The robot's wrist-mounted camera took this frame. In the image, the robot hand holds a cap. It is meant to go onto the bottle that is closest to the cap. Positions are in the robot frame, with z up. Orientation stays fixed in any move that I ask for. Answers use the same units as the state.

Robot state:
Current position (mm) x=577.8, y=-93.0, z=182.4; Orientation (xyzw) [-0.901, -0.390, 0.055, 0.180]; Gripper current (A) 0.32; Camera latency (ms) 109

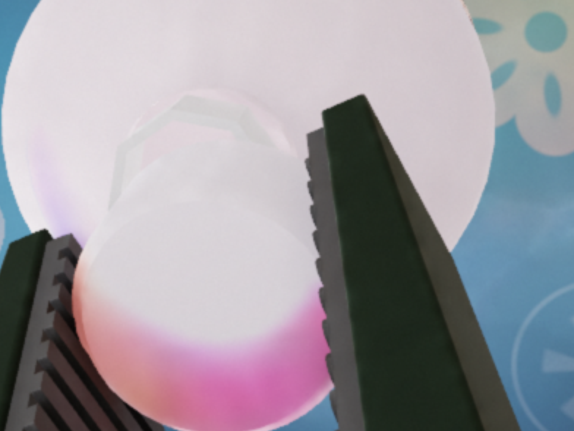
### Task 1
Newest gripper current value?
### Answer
0.32 A

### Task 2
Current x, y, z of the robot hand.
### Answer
x=577.8, y=-93.0, z=182.4

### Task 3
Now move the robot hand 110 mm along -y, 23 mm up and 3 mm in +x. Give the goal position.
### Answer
x=580.8, y=-203.0, z=205.4
